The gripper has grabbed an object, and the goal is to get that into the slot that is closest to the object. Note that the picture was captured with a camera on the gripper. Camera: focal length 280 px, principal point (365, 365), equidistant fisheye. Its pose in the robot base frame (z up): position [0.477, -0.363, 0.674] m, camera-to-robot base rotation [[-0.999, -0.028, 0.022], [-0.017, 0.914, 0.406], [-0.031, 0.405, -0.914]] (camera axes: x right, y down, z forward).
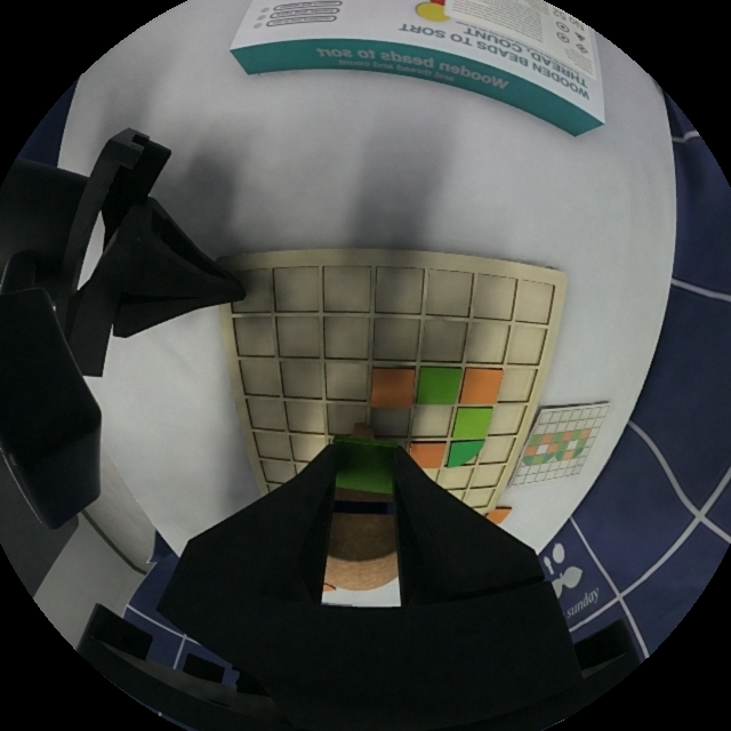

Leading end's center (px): (364, 488)
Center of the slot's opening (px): (357, 507)
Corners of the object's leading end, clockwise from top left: (337, 481), (393, 488), (392, 494), (335, 486)
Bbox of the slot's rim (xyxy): [327, 500, 388, 513]
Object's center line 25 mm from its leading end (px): (366, 443)
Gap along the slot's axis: 14.5 mm
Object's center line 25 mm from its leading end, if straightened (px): (365, 447)
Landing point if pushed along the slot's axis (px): (363, 507)
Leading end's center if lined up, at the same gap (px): (357, 488)

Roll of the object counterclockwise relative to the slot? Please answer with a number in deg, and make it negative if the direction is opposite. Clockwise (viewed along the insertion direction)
-7

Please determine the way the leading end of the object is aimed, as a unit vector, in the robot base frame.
[0.01, 1.00, 0.10]

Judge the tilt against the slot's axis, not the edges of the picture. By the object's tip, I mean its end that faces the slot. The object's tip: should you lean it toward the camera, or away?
away

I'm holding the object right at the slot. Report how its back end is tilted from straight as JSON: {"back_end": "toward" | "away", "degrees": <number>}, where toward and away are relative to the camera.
{"back_end": "away", "degrees": 5}
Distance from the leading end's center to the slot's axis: 2.9 mm
